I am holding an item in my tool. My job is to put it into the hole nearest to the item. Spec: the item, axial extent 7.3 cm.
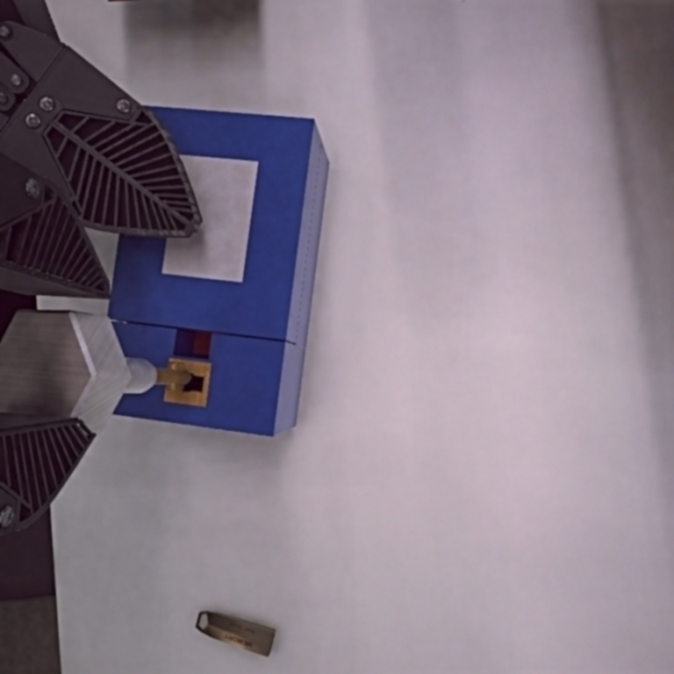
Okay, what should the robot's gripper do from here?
Swing the item's tail end 15° to the near side, pivoting on its leading end. Shift the item 2.1 mm toward the bottom of the picture and 3.0 mm to the far side. Then slide it straight in.
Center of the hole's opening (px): x=187, y=382
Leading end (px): x=188, y=376
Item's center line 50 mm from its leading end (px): x=96, y=374
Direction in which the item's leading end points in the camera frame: [0.36, 0.08, 0.93]
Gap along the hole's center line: 7.1 mm
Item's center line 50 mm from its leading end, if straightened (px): x=132, y=376
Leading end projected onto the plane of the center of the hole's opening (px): x=194, y=376
